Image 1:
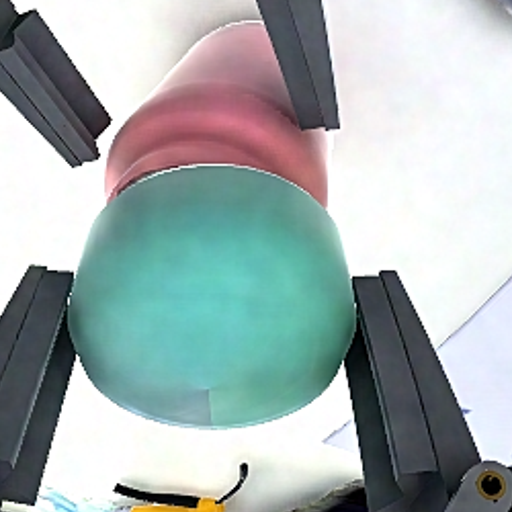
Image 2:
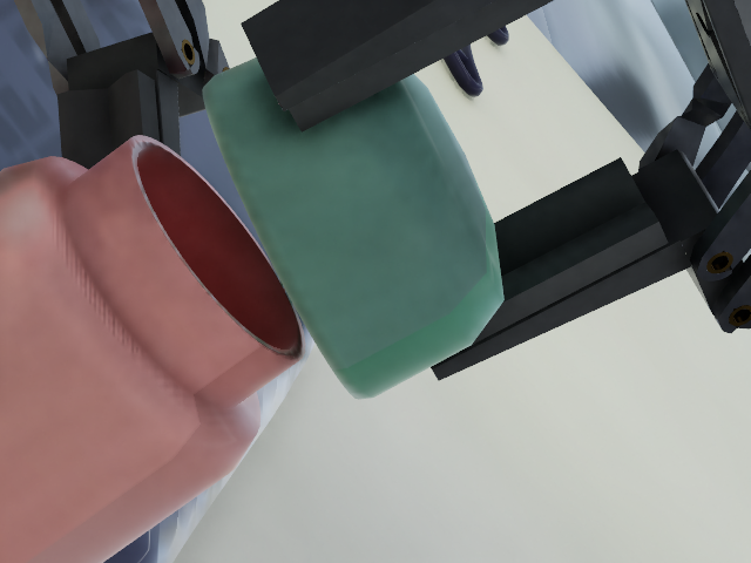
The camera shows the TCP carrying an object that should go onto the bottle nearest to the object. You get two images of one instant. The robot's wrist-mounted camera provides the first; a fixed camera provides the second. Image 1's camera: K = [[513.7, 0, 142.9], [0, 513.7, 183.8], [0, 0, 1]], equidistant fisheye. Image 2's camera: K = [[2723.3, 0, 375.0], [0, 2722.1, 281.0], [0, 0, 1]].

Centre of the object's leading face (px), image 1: (213, 268)
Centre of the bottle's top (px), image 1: (191, 241)
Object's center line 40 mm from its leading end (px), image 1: (208, 386)
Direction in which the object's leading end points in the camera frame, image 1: [0.13, -0.55, 0.83]
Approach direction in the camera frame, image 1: [0.34, -0.52, 0.78]
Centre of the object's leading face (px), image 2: (282, 243)
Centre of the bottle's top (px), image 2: (218, 248)
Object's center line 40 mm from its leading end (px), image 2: (461, 156)
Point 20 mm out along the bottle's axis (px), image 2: (296, 190)
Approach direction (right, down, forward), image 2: [-0.79, 0.57, 0.22]
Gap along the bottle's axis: 1.0 cm
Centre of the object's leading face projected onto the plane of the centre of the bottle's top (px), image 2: (244, 270)
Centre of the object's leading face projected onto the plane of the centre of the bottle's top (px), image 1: (221, 247)
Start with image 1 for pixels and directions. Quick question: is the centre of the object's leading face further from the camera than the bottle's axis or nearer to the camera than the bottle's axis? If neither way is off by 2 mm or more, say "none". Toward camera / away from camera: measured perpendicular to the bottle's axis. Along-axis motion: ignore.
Nearer
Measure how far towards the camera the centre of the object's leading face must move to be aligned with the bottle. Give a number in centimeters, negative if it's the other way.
-0.2
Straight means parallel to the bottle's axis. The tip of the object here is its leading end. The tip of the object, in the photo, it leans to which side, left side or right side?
left
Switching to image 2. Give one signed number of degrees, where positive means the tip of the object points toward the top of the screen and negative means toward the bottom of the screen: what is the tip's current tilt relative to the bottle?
10
